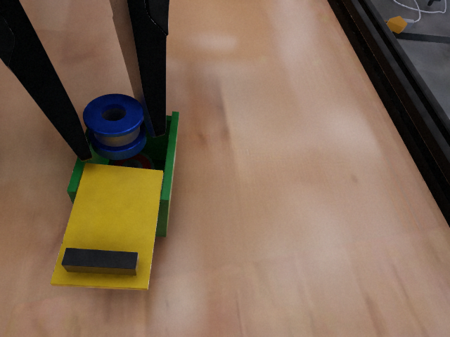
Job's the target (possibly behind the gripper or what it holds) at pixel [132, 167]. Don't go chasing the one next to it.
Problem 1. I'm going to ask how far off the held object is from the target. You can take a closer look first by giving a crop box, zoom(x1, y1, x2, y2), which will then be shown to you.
zoom(50, 110, 180, 240)
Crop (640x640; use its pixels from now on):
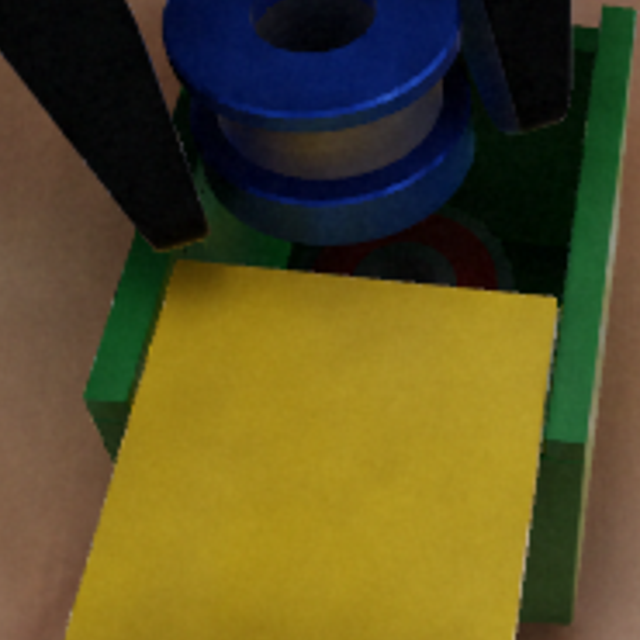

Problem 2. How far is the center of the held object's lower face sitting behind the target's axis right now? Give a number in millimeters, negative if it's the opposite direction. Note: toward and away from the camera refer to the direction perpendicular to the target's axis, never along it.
-1

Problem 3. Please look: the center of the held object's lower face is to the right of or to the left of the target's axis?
left

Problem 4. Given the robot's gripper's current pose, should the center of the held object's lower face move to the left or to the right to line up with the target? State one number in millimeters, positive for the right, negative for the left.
3

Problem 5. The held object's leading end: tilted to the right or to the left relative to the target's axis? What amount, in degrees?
right, 2°

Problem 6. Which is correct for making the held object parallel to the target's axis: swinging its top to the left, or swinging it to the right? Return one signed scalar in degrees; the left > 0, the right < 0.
-2

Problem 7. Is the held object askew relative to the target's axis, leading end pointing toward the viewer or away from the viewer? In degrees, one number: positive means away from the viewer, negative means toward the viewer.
-5

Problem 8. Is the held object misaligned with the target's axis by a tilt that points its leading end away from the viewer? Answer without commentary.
no

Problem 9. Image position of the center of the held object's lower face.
(341, 145)

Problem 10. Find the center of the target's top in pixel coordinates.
(404, 283)

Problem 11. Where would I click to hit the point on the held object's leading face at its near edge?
(353, 246)

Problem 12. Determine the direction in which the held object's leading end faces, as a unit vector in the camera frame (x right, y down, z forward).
[-0.12, 0.60, 0.79]

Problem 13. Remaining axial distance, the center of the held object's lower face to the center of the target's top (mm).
21 mm

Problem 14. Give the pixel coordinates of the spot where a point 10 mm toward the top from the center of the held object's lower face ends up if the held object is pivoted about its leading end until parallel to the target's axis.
(328, 59)

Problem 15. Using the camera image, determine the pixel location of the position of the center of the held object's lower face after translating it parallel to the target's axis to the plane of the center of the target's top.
(363, 294)
